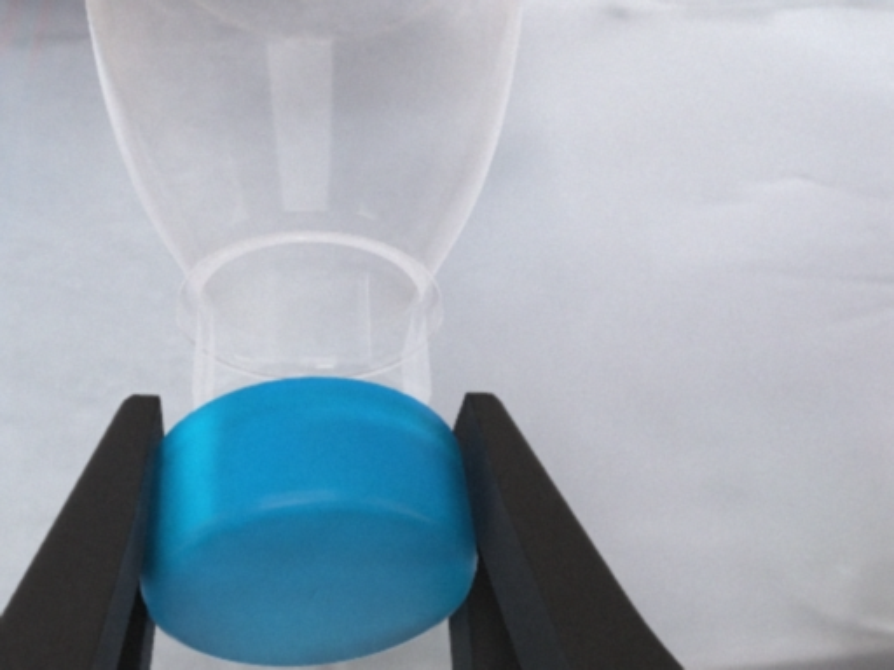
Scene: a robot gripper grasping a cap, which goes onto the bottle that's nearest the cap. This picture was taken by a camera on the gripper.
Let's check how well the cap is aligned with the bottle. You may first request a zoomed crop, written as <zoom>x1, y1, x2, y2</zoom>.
<zoom>50, 200, 470, 620</zoom>
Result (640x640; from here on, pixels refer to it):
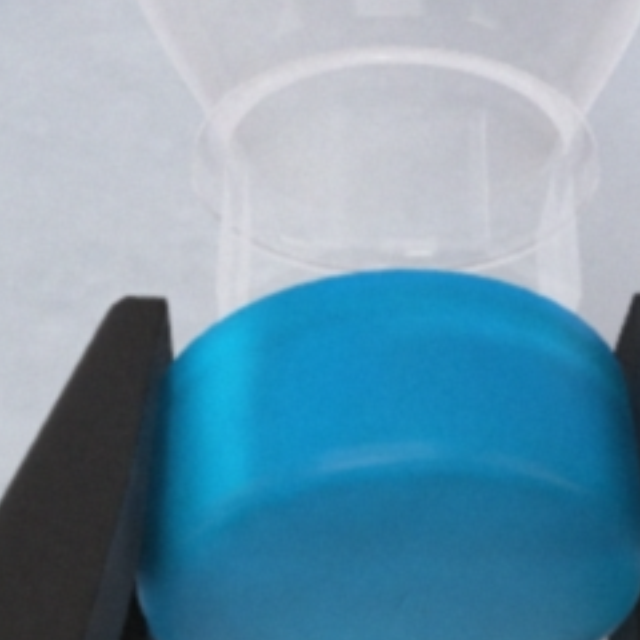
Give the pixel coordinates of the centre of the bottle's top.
(400, 326)
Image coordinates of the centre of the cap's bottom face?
(395, 421)
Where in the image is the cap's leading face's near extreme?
(392, 264)
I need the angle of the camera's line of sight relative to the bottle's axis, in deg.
63.1°
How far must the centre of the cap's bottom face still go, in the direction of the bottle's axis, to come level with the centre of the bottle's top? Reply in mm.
7.5 mm
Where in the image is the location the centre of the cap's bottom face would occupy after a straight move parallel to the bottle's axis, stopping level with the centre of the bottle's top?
(395, 325)
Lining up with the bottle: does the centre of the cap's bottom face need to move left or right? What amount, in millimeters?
right, 0.4 mm
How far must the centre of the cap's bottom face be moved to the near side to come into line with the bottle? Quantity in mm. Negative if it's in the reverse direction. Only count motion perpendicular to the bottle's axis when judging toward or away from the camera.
-0.1
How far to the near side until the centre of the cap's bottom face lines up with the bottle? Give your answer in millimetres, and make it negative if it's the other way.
-0.1
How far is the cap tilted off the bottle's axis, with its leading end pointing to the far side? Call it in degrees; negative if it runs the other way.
13.0
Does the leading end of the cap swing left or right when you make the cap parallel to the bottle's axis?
right
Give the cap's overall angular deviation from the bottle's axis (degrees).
13.1°
